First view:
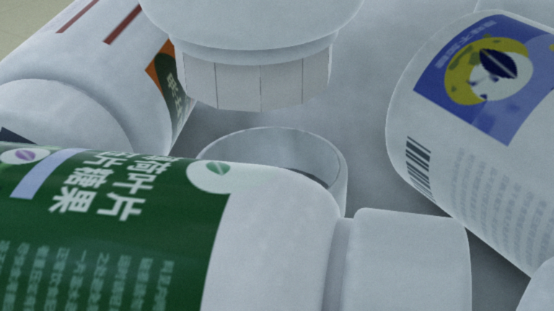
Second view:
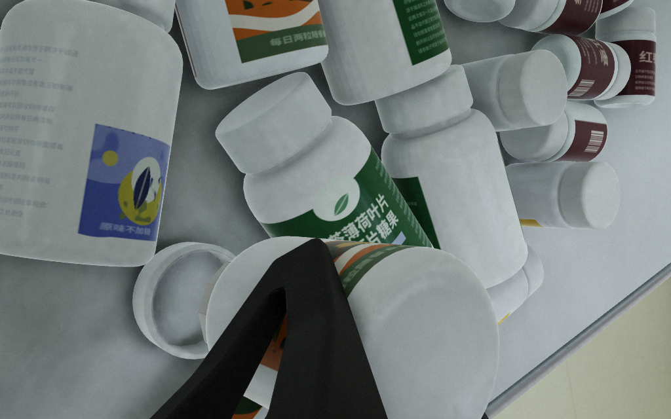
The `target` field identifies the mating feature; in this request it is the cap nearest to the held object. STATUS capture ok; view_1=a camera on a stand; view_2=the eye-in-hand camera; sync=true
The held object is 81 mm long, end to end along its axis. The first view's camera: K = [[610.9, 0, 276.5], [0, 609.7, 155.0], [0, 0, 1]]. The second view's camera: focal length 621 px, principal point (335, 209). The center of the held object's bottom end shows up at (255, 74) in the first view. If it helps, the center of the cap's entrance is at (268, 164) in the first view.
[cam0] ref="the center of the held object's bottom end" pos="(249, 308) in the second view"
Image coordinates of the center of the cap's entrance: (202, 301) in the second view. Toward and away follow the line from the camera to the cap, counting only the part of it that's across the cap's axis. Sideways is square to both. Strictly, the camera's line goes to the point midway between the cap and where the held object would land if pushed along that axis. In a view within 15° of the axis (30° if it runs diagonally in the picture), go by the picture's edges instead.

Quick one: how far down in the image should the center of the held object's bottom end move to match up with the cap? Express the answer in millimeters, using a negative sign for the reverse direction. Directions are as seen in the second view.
3
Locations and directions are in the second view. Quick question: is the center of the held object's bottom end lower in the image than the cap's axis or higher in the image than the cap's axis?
Higher
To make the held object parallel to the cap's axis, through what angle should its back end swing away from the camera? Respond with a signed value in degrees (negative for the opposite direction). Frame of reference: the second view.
1.1
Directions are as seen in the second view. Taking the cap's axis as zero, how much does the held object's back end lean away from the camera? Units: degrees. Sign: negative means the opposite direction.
-1.1
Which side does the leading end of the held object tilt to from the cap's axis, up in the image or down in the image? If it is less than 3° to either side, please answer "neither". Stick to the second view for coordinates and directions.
neither
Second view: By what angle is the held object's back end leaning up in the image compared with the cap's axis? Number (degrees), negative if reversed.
0.8
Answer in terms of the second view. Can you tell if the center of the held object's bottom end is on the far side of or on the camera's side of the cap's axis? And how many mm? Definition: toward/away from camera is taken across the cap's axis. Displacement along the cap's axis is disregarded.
Far side, 3 mm
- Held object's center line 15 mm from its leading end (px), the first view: (253, 9)
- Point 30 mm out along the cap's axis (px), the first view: (263, 54)
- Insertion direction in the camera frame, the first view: [0.03, 0.83, 0.55]
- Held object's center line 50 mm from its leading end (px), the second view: (345, 336)
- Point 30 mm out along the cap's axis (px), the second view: (244, 316)
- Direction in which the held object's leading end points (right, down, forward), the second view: [-0.58, -0.01, 0.81]
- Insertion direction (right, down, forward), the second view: [-0.59, -0.03, 0.80]
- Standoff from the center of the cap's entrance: 27 mm
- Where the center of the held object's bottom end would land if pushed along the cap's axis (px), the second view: (212, 296)
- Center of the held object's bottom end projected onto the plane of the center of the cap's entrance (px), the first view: (260, 172)
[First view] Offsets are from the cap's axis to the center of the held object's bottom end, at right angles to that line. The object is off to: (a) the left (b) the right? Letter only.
a
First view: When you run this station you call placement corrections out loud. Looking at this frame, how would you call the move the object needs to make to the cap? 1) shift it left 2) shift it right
2
